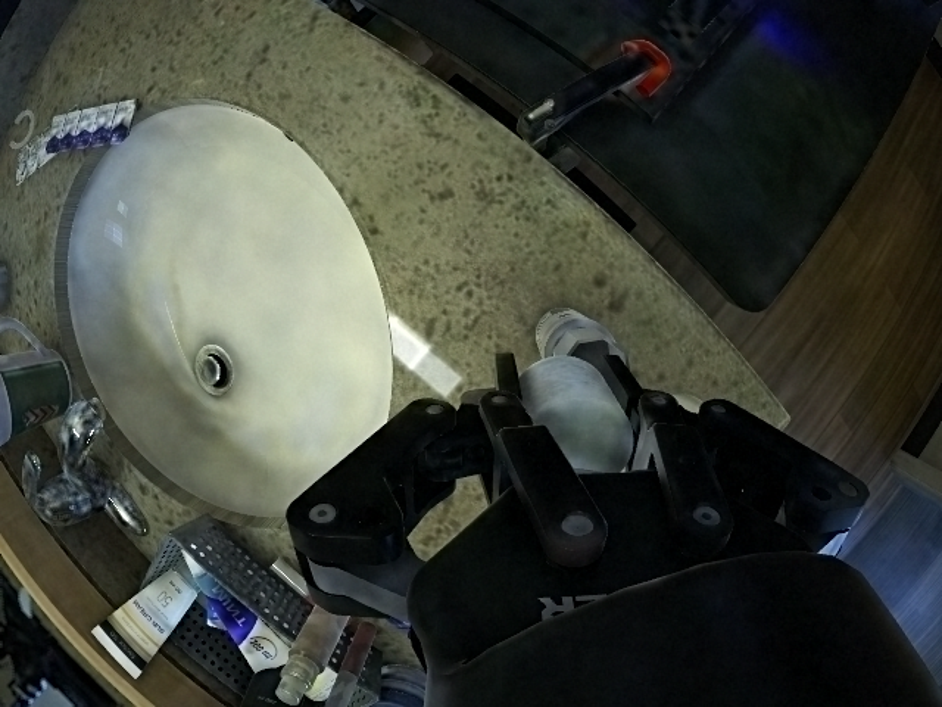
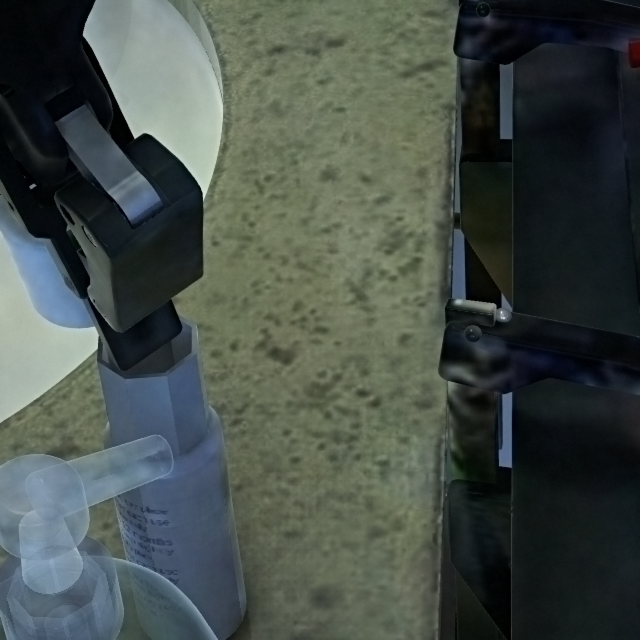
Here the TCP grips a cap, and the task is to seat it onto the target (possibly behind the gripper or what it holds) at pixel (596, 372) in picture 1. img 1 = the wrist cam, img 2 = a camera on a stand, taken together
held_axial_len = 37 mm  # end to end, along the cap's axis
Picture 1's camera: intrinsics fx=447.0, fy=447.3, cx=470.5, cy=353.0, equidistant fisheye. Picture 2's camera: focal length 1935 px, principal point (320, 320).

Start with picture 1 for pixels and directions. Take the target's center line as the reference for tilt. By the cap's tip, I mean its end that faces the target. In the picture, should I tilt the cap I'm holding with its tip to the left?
No
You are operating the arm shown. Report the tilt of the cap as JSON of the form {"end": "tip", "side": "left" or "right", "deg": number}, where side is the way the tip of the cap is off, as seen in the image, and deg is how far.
{"end": "tip", "side": "left", "deg": 3}
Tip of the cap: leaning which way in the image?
Left
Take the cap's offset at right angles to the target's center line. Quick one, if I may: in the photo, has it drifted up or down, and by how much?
Down, 6 mm
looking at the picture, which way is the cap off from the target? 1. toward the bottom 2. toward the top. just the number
1
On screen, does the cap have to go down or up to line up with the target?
Up
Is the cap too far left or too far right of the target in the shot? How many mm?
Left, 16 mm
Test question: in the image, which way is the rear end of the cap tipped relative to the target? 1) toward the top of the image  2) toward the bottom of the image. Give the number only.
2
